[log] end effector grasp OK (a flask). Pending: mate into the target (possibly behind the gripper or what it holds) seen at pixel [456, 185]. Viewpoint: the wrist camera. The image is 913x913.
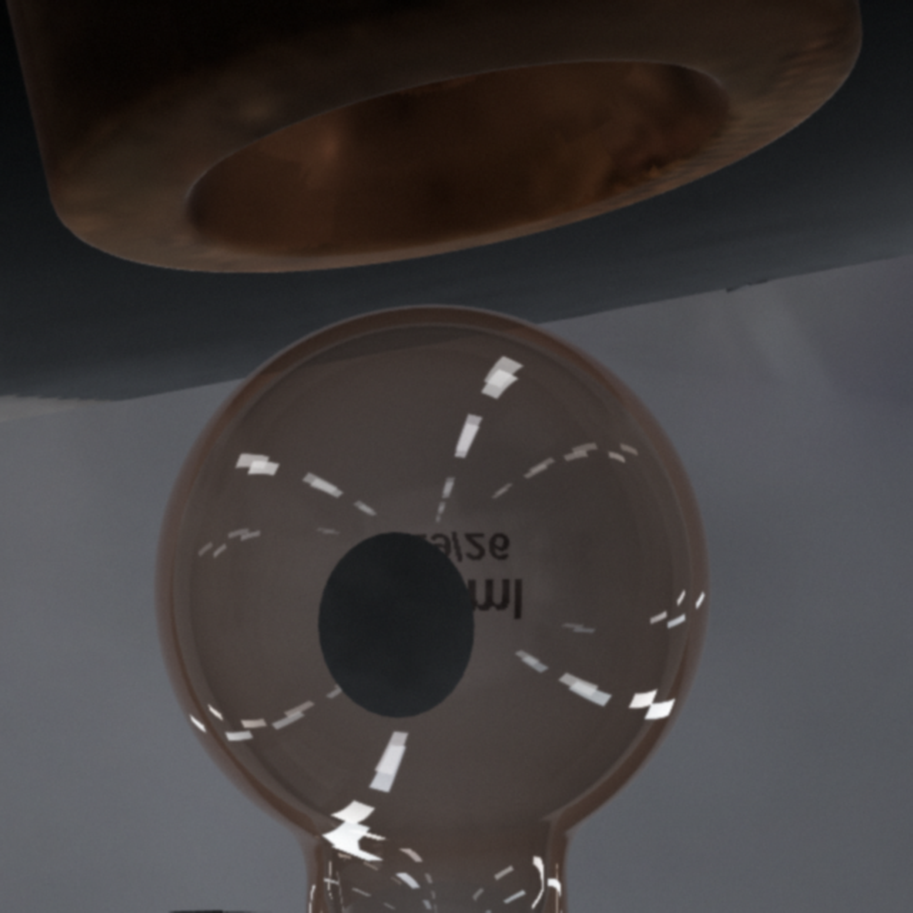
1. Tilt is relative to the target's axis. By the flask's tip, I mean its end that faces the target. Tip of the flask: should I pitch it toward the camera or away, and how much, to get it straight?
Toward, 13°
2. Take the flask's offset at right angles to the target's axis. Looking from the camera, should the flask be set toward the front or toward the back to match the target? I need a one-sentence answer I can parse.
It should be set toward the back.
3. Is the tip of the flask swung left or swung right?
It's swung right.
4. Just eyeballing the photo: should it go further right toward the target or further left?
It should go further right.
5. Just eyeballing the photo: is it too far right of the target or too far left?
It's too far left.
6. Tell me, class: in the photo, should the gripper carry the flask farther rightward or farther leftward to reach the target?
It should carry it farther rightward.
